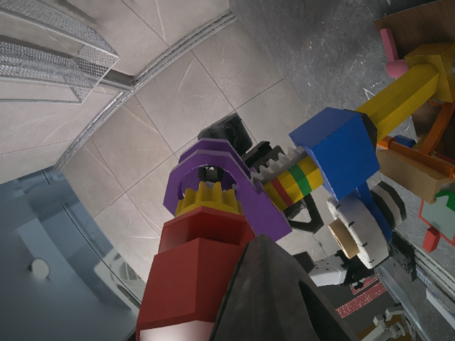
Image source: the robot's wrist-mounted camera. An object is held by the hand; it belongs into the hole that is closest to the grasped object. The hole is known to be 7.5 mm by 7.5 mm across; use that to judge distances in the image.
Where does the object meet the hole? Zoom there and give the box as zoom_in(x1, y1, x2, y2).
zoom_in(150, 130, 250, 230)
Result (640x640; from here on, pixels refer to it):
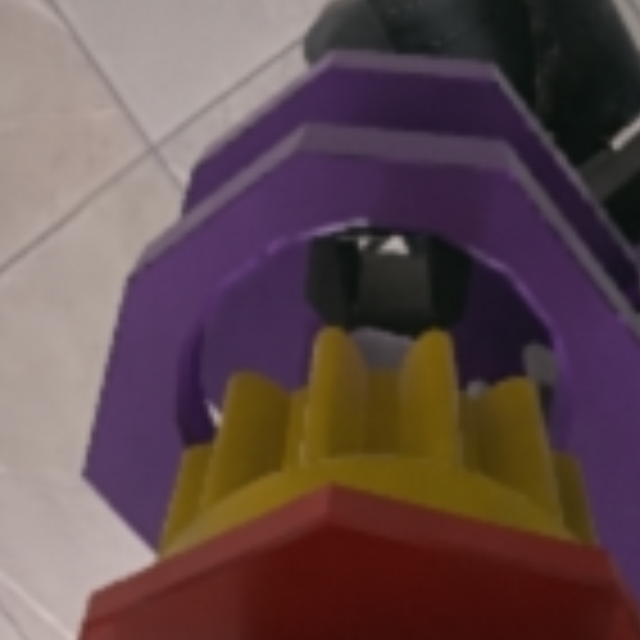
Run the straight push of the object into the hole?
Not yet. Twist the object 23° counterclockwise, as seen from its rear end. Then guide it straight in.
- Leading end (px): (383, 357)
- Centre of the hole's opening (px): (388, 277)
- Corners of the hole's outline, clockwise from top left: (341, 242), (425, 234), (433, 312), (351, 319)
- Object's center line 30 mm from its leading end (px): (379, 566)
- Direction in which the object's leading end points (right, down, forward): [-0.06, -0.37, 0.93]
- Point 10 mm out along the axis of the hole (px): (383, 318)
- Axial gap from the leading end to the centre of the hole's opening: 17 mm
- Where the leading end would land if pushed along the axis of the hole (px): (391, 281)
